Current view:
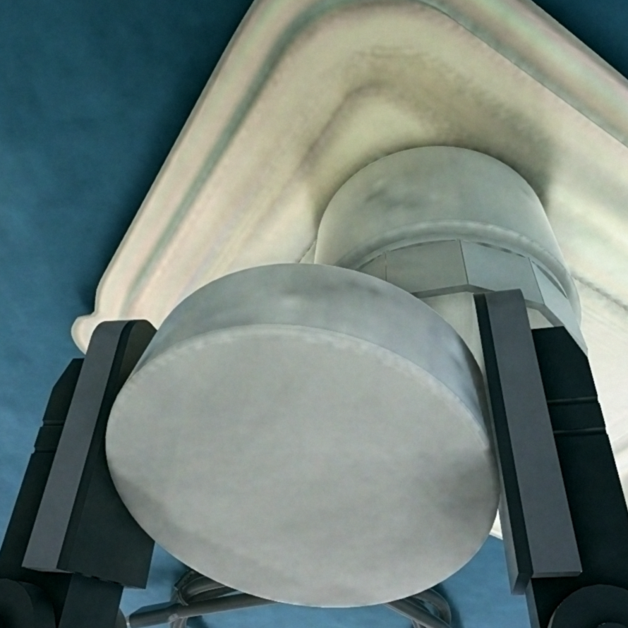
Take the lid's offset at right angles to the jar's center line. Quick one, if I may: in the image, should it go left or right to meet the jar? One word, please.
right
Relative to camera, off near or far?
Near
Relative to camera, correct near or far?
Far
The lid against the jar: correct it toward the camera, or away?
away
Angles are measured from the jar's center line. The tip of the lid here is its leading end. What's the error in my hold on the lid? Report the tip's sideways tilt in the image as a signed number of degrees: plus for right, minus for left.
4°
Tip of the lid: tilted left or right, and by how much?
Right by 4°
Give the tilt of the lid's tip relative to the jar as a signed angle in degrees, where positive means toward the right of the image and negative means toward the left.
+4°
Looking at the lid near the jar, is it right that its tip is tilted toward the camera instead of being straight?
No
